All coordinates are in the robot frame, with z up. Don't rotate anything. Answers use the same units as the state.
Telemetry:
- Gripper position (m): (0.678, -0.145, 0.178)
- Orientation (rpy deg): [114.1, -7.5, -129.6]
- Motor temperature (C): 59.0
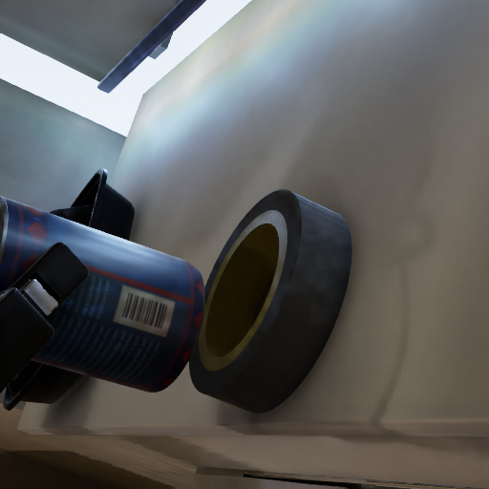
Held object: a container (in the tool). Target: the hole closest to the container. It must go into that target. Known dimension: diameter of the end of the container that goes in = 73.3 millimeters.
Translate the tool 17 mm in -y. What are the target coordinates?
(0.678, -0.162, 0.178)
